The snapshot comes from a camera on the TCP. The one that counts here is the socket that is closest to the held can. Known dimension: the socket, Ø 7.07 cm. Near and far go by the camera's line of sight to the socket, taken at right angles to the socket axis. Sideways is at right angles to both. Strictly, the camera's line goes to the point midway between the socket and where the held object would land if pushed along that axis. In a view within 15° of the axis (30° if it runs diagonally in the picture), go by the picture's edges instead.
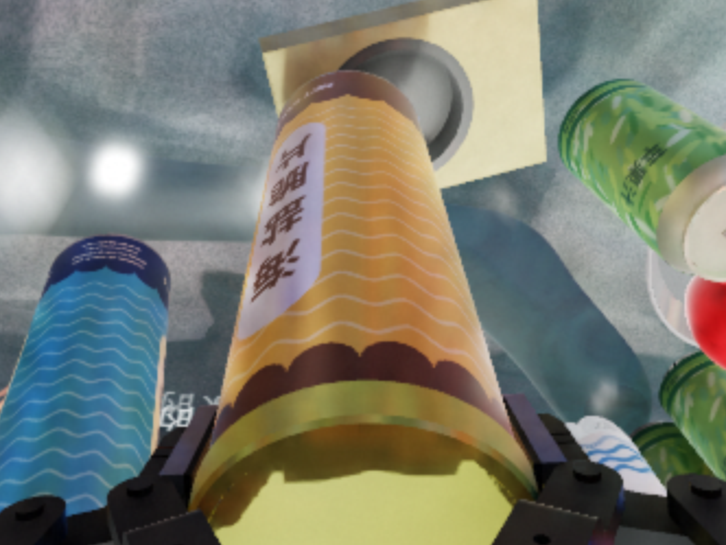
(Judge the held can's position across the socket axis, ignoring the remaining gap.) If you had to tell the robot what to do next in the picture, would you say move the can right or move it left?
I'd say move it right.
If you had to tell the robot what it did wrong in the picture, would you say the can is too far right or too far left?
I'd say it's too far left.
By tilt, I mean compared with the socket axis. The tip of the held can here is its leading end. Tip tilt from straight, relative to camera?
6° away from the camera.
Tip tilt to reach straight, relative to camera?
6° toward the camera.
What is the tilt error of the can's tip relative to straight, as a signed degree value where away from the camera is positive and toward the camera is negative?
+6°
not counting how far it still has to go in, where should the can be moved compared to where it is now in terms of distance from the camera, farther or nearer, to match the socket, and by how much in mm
farther, 17.8 mm
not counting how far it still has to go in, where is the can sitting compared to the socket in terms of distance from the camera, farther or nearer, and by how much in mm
nearer, 17.8 mm
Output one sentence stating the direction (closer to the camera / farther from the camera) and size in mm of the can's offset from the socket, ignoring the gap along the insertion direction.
The can is 17.8 mm closer to the camera.
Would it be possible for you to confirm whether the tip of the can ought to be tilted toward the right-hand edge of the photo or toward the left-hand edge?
It ought to be tilted toward the left-hand edge.
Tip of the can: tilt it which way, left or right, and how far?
8° to the left
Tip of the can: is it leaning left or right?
Right.
